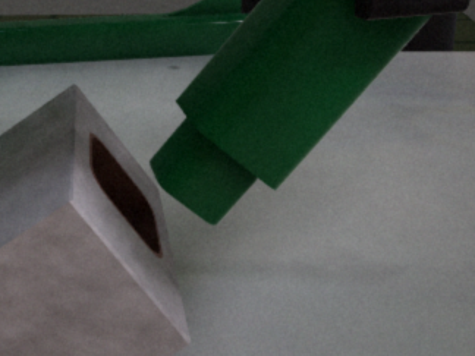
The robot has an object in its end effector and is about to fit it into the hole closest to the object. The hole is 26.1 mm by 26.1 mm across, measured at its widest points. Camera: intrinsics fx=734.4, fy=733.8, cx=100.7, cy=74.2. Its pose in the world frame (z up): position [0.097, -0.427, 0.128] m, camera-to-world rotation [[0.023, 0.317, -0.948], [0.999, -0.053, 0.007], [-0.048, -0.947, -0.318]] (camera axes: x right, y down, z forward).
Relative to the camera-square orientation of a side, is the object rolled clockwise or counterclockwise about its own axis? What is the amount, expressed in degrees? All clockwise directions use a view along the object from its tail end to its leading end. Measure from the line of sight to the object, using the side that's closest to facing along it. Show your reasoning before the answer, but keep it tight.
Across its leading end, its midline runs from (151, 172) to (209, 215)
Square to the camera, that would run from (151, 168) to (210, 220)
So it's rolled about 24° counterclockwise
Answer: Counterclockwise, 24°
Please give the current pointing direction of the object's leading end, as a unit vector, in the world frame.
[0.11, -0.67, -0.73]
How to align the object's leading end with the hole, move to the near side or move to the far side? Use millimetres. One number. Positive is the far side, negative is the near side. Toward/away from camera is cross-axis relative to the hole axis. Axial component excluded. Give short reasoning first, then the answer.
Leading end at (180, 194), hole at (124, 192)
Gap along the axis ≈ 13.6 mm
Pushed straight in, it lands at (127, 228)
Its miss has a component of 17.2 px to the near side
Scale that way ≈ 1.08 px/mm
Offset = 17.2 / 1.08 = 15.9 mm
Answer: +15.9
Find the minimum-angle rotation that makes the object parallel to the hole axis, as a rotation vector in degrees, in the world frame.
[-14, 3, -5]
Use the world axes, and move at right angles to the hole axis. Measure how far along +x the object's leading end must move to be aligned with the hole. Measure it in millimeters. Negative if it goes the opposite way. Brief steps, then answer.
Move toward the bottom of the picture ≈ -6.9 mm, along [0.44, 0.49, -0.75]
Move to the far side ≈ 15.9 mm, along [-0.90, 0.24, -0.36]
x: -6.9 × 0.44 + 15.9 × -0.9 = -17.3 mm
Answer: -17.3
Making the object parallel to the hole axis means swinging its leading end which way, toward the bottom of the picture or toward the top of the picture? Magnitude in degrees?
Up, 16°
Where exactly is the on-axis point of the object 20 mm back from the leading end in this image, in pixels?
(243, 121)
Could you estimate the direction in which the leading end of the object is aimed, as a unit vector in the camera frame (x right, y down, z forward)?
[-0.63, 0.77, 0.13]
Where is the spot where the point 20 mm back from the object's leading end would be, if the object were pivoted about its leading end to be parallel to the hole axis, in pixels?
(261, 141)
